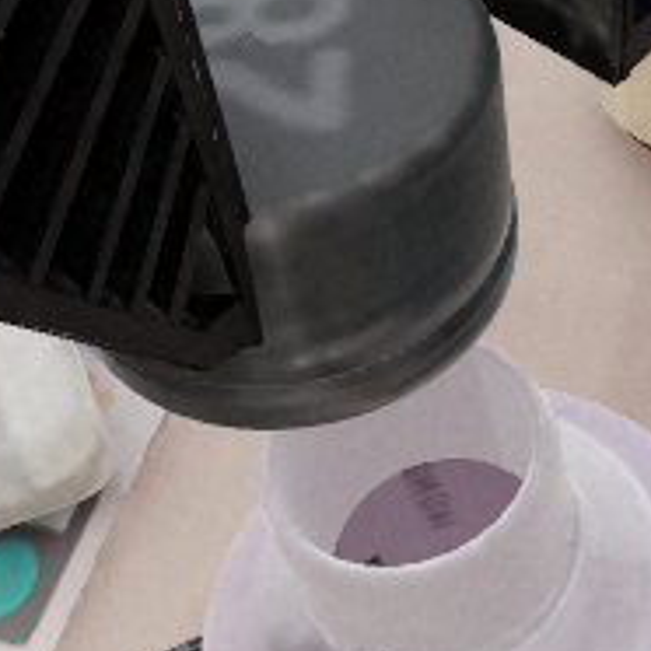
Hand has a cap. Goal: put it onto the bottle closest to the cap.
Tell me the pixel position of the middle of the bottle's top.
[400, 445]
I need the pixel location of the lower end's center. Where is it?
[293, 248]
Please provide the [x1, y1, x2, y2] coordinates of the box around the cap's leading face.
[79, 106, 517, 436]
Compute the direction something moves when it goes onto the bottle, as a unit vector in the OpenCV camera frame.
[0.41, 0.59, 0.69]
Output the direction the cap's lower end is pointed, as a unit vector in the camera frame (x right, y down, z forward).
[0.28, 0.61, 0.74]
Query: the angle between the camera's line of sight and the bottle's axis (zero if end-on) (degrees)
35°
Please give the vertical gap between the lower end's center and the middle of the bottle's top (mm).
20 mm
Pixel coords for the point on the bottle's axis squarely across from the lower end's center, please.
[334, 277]
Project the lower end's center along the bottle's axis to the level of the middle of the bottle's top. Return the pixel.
[365, 416]
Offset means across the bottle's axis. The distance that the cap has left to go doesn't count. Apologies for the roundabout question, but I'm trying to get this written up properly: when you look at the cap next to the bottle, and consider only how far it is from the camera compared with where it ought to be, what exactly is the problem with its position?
It's too far from the camera
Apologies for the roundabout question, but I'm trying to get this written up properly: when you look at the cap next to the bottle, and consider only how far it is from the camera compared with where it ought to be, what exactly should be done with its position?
Move it closer to the camera
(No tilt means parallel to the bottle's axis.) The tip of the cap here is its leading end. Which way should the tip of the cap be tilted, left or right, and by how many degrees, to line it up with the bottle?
Right, 7 degrees
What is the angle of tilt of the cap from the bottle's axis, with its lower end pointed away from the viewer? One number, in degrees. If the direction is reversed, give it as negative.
3
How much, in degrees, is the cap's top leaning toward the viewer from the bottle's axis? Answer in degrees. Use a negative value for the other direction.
3
